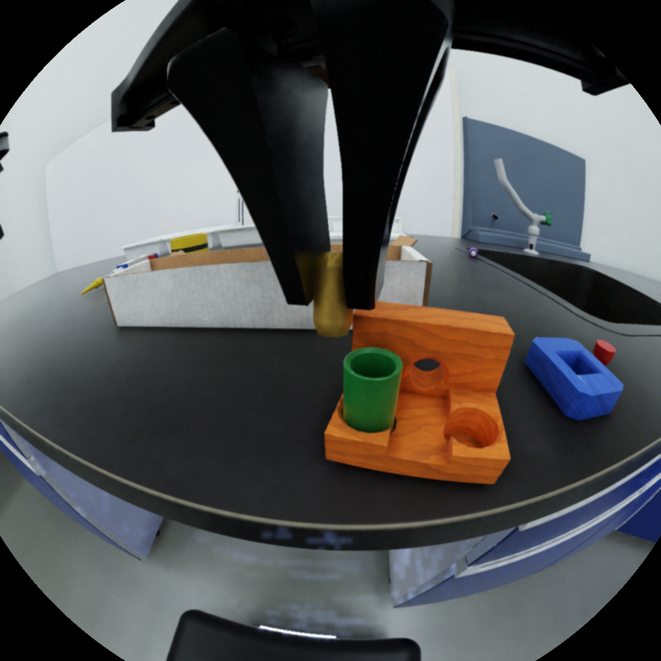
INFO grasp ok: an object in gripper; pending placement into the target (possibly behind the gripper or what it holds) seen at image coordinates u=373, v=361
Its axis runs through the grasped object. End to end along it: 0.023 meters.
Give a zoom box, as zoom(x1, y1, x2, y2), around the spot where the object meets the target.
zoom(250, 210, 480, 440)
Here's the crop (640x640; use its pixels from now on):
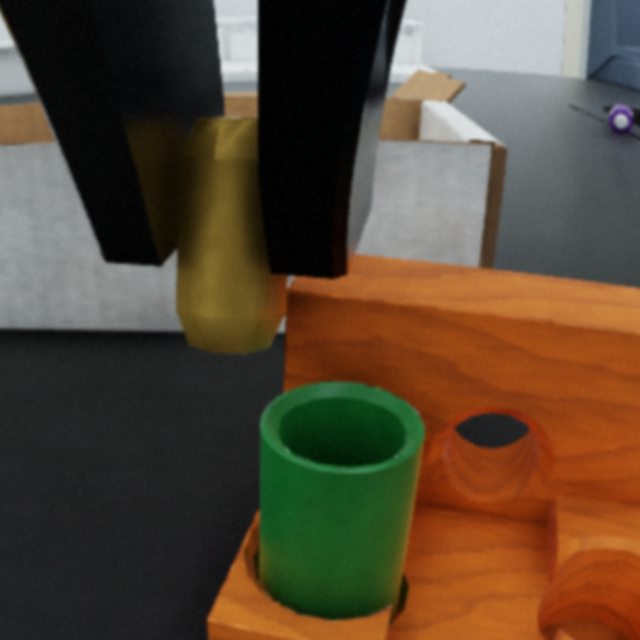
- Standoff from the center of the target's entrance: 9.0 mm
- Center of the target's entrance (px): (343, 421)
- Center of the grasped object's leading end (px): (228, 344)
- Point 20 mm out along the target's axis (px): (353, 246)

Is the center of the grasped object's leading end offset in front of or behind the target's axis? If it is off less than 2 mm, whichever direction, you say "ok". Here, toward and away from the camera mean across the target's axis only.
ok

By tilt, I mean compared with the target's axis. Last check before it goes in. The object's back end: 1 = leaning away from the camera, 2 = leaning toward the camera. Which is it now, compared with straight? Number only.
1

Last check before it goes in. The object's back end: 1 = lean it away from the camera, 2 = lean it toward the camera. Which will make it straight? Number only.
2
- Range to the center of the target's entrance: 8.1 cm

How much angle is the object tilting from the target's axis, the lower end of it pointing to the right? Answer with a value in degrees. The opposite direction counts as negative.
-2
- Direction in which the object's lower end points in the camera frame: [-0.03, 0.97, 0.24]
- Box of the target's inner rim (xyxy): [273, 386, 412, 462]
